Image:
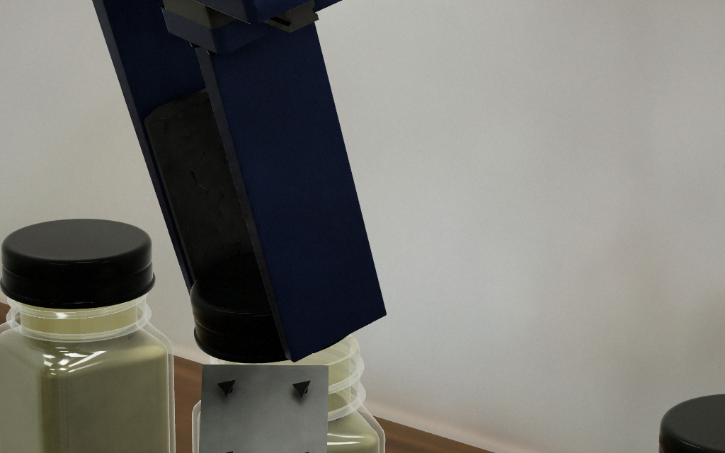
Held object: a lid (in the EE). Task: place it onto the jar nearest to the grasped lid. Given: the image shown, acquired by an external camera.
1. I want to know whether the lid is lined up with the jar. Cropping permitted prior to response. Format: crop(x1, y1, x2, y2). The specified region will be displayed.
crop(100, 183, 370, 453)
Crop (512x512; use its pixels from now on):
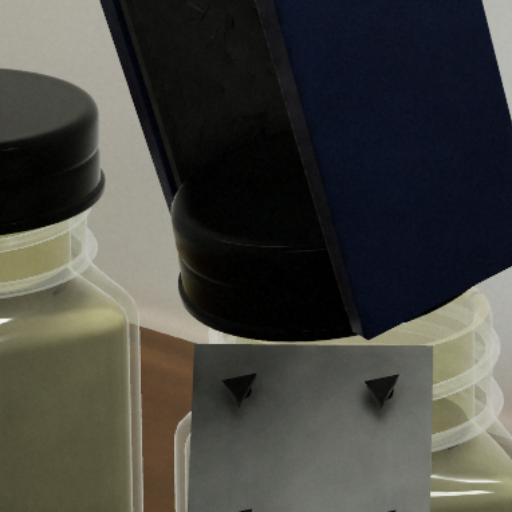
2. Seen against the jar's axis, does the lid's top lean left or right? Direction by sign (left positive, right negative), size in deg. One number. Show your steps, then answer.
Bottom at [337, 270]
10 mm back along its center line: [325, 200]
If it were straight, that would be at [336, 196]
The difference has a component of 10.9 px left
At about 7.77 px/mm, that's 10.9 / 7.77 = 1.4 mm
Its top leans asin(1.4 / 10) = 8° that way, so its bottom points right
=> 8
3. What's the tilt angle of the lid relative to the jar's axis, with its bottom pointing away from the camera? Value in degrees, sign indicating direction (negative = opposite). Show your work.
If it were straight, the lid would be seen about 70° from end-on
It's seen about 65° from end-on
Its top leans 70 - 65 = 5° closer to the camera, so its bottom points farther from the camera
=> 5
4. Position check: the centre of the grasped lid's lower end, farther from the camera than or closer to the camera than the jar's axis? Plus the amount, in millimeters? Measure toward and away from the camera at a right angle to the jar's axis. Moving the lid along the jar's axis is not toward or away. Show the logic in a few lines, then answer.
Bottom at [337, 270], jar at [354, 307]
Gap along the axis ≈ 4.3 mm
Pushed straight on, it lands at [337, 301]
Its miss has a component of 6.3 px farther from the camera
Scale that way ≈ 2.64 px/mm
Offset = 6.3 / 2.64 = 2.4 mm
=> 2.4 mm farther
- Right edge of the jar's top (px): [493, 305]
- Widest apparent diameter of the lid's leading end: 320 px
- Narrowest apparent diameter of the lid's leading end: 135 px
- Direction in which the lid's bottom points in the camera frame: [0.14, 0.91, 0.39]
